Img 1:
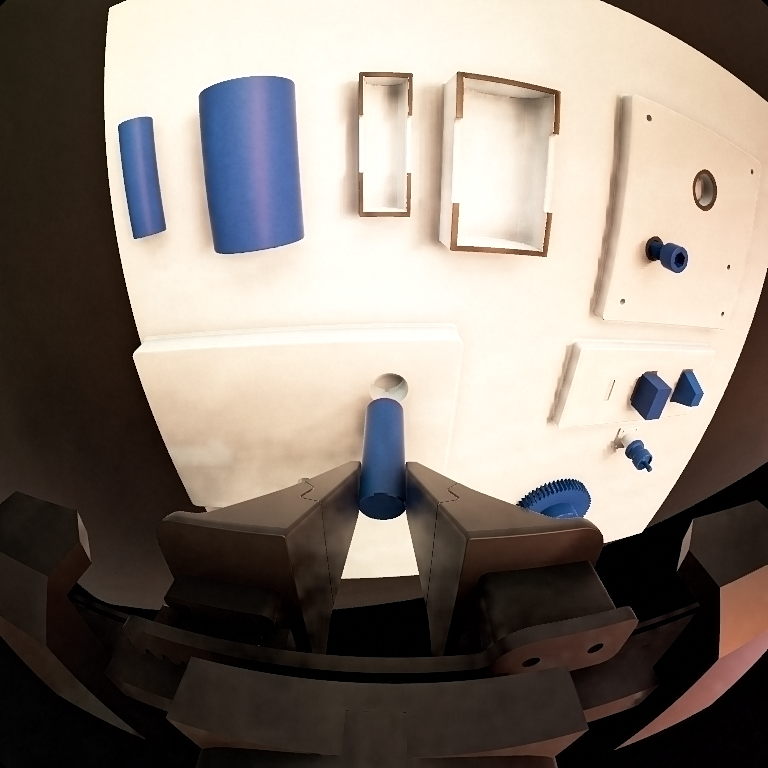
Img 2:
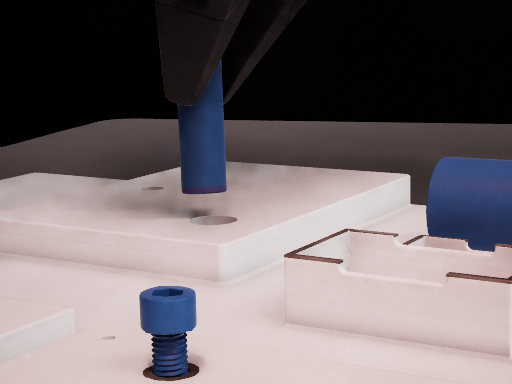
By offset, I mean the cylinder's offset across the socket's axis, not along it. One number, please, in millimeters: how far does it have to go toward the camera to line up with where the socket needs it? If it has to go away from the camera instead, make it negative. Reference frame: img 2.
+5 mm
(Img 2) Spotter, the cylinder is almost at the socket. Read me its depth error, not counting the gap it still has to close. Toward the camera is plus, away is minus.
-5 mm
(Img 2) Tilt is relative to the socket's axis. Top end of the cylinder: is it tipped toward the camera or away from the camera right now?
away
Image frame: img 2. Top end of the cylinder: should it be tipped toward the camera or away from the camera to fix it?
toward
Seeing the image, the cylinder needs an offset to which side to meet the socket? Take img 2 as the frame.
The right
